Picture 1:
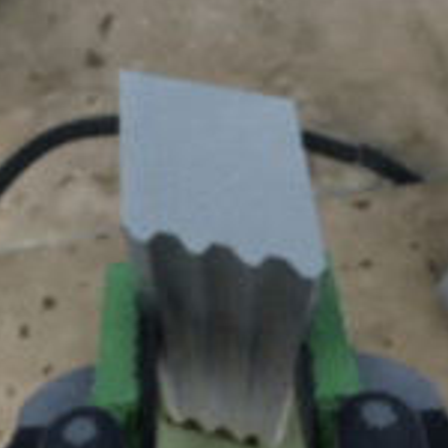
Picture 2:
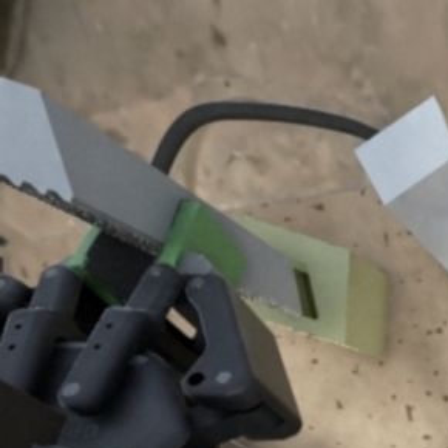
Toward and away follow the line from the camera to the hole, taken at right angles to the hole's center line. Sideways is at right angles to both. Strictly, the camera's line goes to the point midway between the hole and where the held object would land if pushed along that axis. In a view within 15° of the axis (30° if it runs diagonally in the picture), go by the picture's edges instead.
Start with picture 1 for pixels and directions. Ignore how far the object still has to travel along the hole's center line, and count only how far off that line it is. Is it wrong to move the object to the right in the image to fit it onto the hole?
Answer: Yes
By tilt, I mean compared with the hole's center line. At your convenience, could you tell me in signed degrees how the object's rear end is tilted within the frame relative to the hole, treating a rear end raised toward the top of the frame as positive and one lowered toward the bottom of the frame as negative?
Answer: +4°
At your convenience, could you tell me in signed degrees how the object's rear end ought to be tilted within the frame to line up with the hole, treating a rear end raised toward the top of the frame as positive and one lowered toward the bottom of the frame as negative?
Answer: -4°
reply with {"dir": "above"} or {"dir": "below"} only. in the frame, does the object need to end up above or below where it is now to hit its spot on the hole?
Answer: {"dir": "above"}
